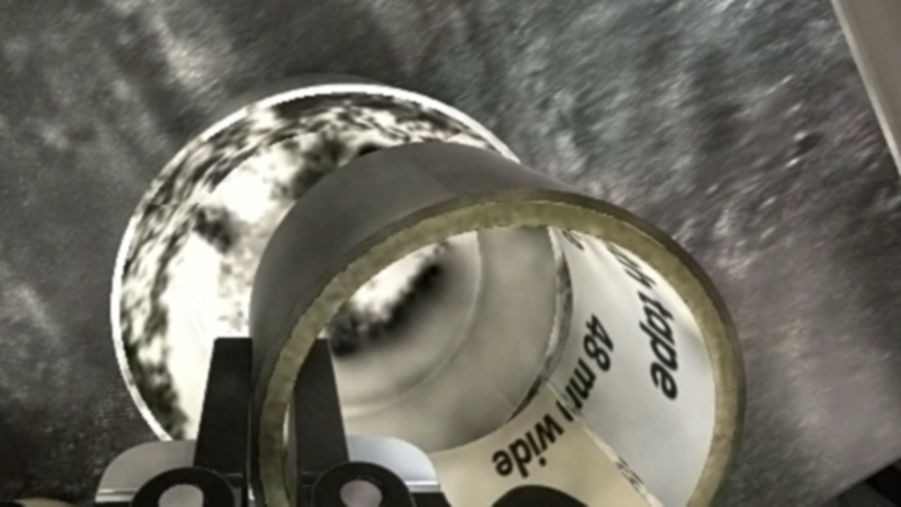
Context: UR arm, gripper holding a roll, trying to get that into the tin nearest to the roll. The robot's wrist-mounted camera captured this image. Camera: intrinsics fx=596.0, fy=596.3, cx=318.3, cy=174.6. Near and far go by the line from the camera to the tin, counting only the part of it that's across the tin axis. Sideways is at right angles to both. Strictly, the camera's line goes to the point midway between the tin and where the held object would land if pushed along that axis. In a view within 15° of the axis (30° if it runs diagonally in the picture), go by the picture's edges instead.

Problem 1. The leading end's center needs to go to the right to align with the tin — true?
No

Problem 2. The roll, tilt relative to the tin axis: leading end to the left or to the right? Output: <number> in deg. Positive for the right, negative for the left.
-1

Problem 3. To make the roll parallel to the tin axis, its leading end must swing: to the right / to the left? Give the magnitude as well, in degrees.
1 degree right

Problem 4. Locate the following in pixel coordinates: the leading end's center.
(425, 315)

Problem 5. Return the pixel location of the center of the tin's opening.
(346, 313)

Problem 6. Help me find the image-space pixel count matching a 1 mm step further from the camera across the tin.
3.6

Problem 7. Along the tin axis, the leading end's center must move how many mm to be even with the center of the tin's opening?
7.4 mm

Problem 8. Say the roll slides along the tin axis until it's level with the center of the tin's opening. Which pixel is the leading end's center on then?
(418, 302)

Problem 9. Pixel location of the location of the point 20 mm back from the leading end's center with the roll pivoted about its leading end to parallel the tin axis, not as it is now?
(450, 356)
